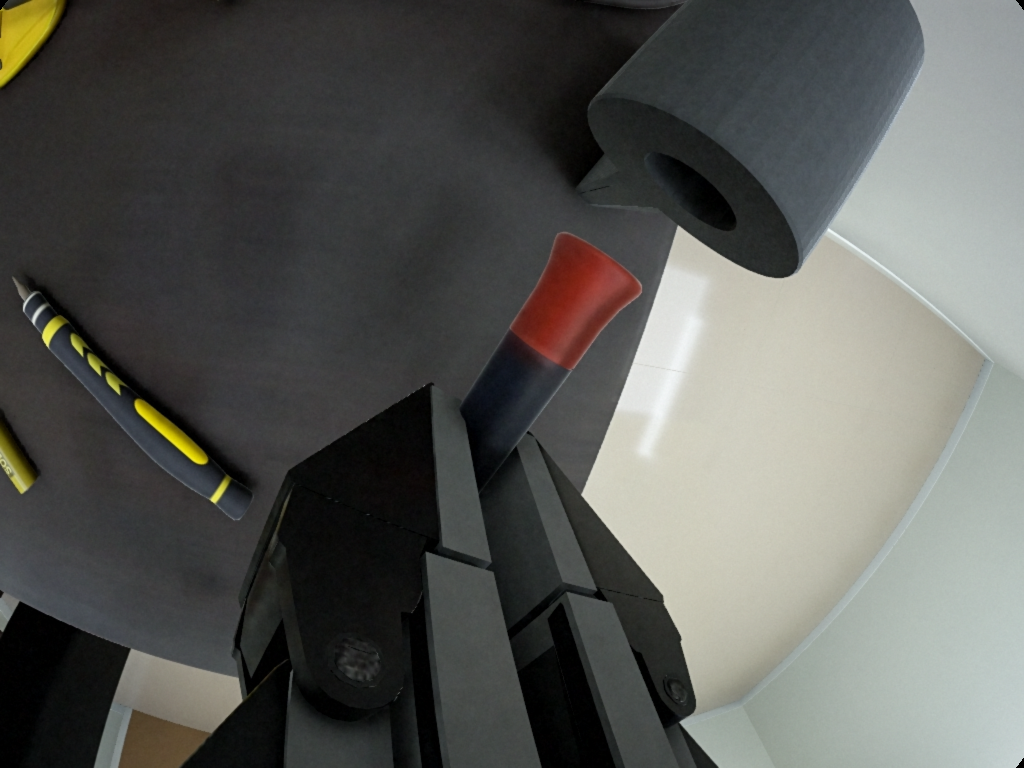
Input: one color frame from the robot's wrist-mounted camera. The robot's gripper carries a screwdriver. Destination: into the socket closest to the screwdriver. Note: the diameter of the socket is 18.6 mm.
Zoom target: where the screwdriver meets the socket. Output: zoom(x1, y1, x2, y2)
zoom(300, 30, 860, 590)
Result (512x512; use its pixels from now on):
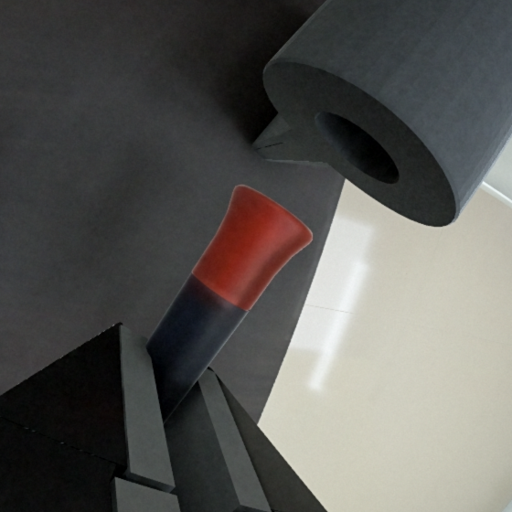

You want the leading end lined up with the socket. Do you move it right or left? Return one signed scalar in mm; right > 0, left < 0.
+4.1

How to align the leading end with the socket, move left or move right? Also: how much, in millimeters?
right, 4.1 mm

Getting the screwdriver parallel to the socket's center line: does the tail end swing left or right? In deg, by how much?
left, 5°

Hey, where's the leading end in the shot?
[276, 209]

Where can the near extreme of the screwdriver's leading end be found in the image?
[279, 203]

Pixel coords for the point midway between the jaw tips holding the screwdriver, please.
[134, 402]

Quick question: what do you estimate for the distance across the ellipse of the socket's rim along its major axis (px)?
106 px

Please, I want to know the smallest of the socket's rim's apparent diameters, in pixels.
34 px

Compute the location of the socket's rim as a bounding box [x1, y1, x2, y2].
[314, 111, 398, 184]

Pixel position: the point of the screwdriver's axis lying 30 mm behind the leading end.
[181, 346]

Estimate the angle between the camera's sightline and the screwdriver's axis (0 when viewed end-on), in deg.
83°

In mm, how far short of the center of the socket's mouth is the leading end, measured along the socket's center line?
18.2 mm

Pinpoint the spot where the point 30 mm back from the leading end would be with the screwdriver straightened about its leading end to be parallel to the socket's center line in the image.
[172, 338]

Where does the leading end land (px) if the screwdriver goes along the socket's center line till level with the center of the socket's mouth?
[337, 134]
